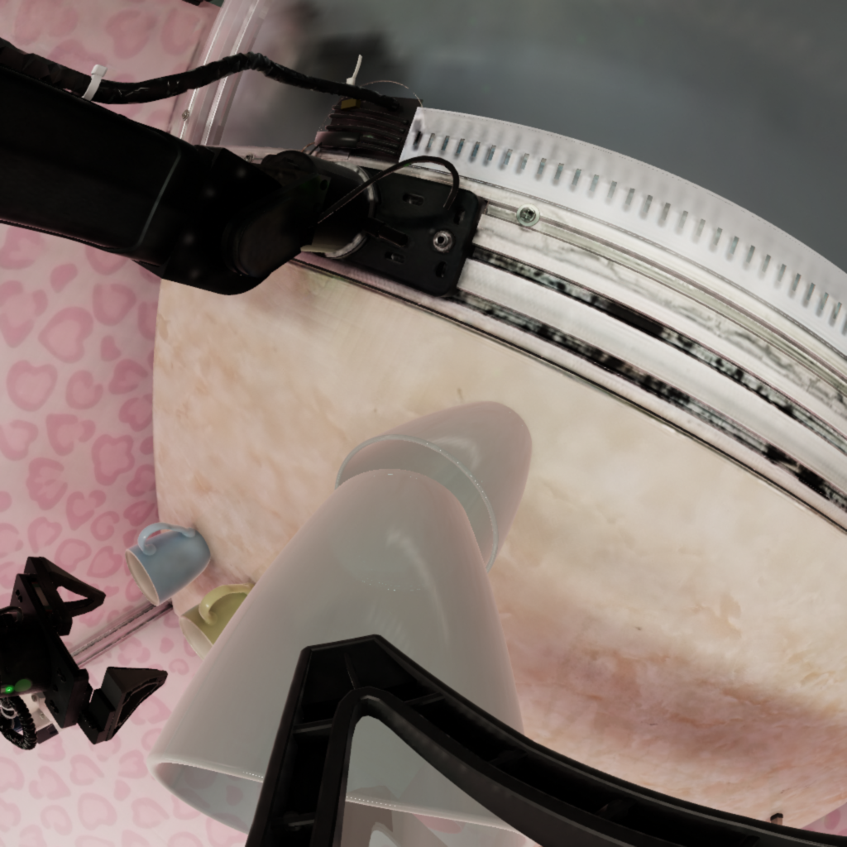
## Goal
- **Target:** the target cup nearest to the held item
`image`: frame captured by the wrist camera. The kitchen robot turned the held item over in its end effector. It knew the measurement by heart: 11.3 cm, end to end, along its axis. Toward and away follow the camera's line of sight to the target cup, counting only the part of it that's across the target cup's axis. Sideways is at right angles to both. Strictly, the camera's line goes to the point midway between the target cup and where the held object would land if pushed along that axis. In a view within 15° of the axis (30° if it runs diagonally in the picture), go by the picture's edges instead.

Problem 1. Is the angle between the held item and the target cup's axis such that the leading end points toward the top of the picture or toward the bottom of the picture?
up
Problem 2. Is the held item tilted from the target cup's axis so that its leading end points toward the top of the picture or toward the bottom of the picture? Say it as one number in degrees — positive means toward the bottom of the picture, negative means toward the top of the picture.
-20.4
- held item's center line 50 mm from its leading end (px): (375, 631)
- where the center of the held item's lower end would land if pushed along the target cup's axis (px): (415, 514)
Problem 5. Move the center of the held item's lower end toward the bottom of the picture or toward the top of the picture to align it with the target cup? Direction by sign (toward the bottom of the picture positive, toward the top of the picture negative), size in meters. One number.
0.0009
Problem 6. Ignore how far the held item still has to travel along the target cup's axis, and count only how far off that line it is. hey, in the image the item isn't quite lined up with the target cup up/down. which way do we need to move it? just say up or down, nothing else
down
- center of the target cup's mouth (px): (407, 524)
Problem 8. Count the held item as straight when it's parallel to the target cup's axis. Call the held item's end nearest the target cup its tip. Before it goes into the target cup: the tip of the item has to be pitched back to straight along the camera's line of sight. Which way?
Toward the lens
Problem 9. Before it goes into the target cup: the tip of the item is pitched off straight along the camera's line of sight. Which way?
Away from the lens
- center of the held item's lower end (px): (395, 533)
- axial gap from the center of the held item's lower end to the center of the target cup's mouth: 0.0166 m
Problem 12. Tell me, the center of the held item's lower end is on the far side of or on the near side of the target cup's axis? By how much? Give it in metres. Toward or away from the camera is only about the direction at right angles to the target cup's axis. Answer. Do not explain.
near side, 0.0069 m
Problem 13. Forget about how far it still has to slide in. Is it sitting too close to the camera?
Yes
